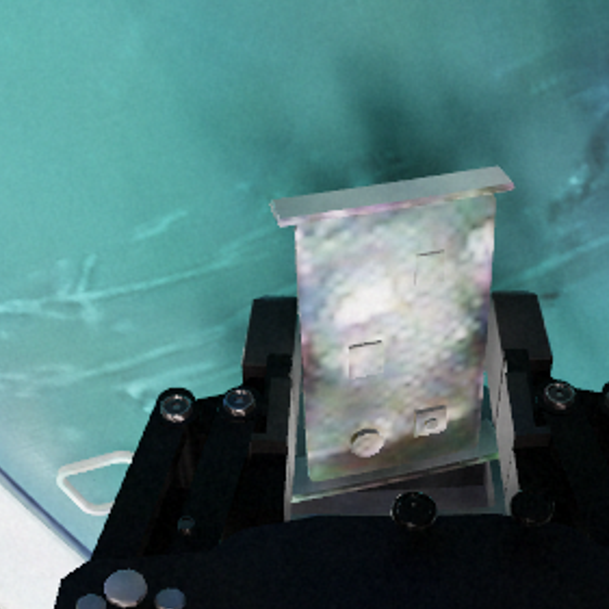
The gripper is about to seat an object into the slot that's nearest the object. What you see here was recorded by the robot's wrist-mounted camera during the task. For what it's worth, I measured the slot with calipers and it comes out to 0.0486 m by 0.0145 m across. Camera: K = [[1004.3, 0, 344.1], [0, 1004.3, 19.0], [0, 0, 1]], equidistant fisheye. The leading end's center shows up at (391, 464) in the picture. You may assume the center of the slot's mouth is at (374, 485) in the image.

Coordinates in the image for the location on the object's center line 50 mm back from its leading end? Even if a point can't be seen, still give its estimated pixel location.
(393, 258)
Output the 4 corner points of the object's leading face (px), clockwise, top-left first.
(274, 466), (488, 423), (508, 457), (285, 505)
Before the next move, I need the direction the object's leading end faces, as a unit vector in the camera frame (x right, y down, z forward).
[0.02, 0.94, 0.34]
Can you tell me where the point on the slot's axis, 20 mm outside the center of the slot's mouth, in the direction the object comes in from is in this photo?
(371, 421)
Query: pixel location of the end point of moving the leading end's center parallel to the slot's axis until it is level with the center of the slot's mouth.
(392, 493)
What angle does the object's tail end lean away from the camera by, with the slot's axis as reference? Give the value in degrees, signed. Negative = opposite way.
3.7
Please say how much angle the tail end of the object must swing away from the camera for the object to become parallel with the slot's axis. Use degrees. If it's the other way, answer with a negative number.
-3.7
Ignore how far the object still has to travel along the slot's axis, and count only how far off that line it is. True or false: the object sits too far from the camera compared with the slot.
False
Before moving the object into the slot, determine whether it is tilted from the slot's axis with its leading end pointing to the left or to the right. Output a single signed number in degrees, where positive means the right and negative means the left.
-1.3
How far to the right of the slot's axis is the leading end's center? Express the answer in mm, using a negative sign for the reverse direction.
3.7
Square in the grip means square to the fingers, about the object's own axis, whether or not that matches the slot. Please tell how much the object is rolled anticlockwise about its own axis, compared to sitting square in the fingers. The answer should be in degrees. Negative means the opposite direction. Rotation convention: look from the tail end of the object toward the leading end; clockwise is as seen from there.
15.5
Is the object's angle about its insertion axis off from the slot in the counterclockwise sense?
Yes.
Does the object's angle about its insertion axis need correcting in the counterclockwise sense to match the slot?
No.
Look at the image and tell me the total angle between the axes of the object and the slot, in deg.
3.9 degrees
